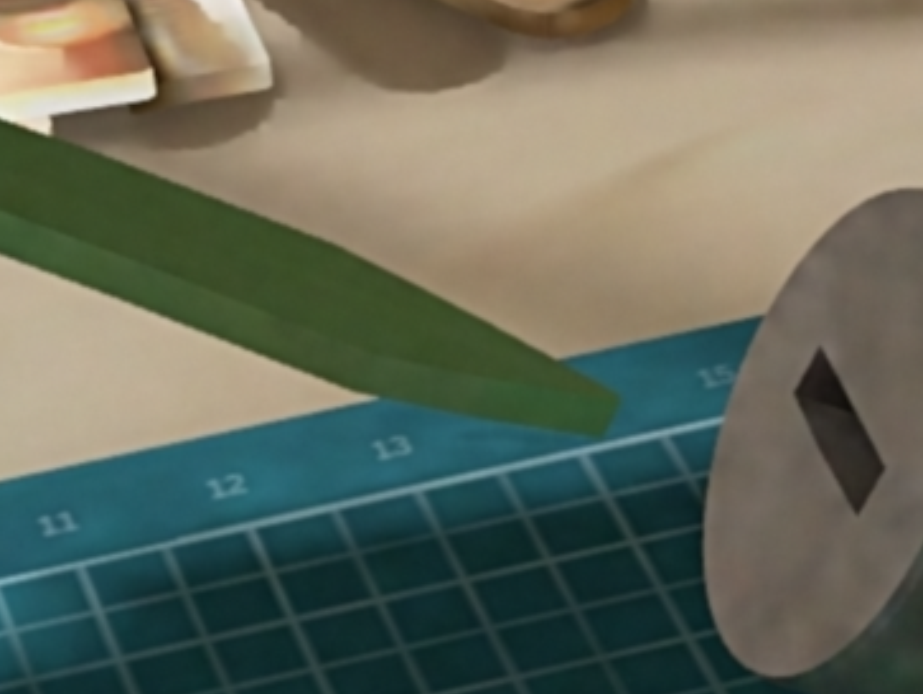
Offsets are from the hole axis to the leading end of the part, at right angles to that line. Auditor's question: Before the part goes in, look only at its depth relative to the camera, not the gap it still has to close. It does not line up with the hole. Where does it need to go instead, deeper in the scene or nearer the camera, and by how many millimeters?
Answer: Nearer the camera, 8.0 mm
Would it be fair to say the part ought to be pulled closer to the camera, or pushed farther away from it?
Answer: pulled
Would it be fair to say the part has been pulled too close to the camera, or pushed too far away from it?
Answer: pushed
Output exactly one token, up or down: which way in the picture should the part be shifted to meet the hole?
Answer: up
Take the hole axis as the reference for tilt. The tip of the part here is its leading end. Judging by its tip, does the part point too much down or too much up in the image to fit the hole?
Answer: down
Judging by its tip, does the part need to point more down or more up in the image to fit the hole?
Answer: up
